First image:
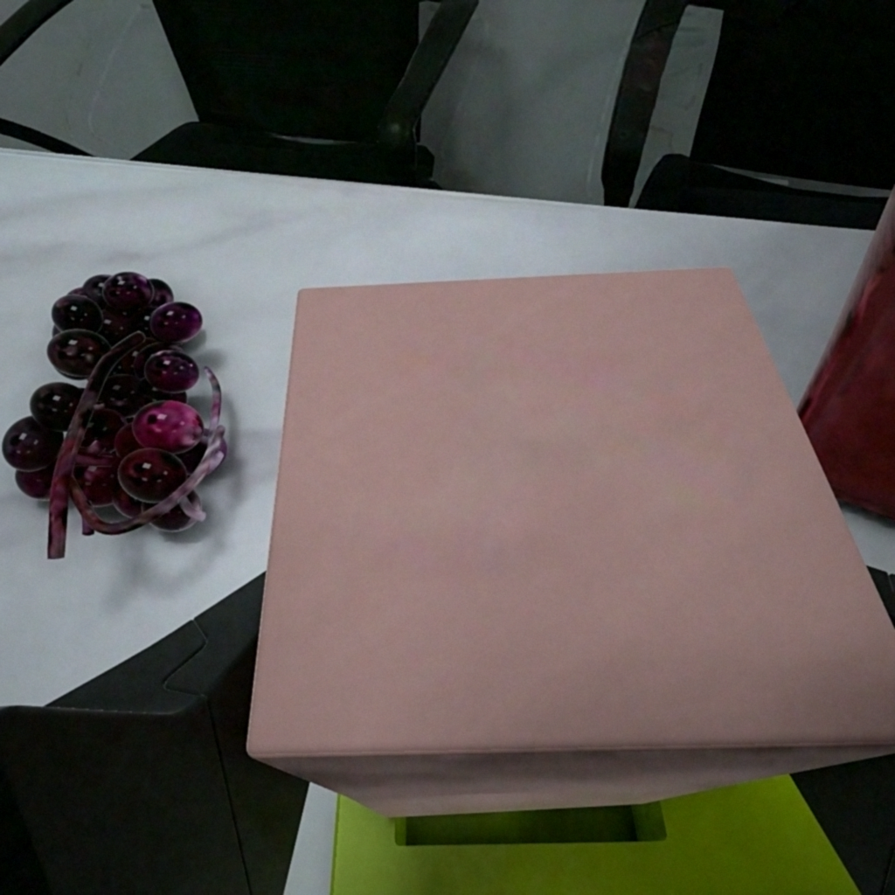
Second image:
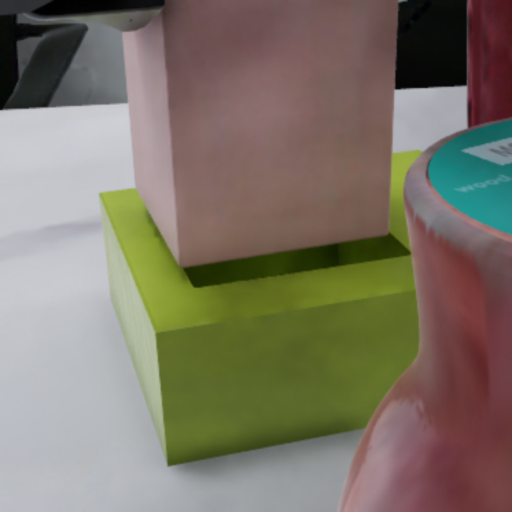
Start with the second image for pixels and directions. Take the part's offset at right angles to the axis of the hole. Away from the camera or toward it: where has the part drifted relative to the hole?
Away from it
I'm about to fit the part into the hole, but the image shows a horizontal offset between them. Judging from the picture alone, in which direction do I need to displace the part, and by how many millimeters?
Right, 5.2 mm.
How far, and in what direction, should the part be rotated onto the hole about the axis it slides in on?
2 degrees clockwise
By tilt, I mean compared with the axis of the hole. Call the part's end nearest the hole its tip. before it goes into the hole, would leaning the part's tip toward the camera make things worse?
no
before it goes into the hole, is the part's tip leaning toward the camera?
no
